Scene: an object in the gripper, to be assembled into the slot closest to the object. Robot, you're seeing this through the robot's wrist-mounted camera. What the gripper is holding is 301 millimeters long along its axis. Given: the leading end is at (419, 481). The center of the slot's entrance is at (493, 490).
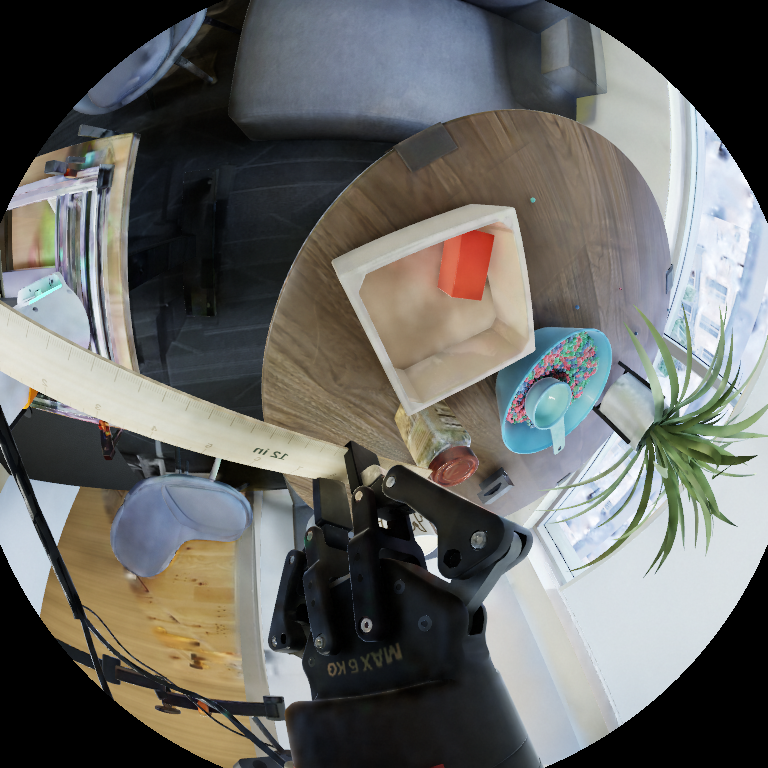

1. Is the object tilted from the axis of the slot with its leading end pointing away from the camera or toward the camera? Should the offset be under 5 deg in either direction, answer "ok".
ok
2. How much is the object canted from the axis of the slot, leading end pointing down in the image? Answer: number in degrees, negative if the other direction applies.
0
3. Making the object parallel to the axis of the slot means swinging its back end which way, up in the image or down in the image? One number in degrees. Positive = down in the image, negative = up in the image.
0
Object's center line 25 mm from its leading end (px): (403, 479)
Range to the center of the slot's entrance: 46.9 cm
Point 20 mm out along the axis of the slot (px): (489, 490)
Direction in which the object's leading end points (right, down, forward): [0.59, 0.35, 0.73]
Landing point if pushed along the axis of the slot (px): (494, 490)
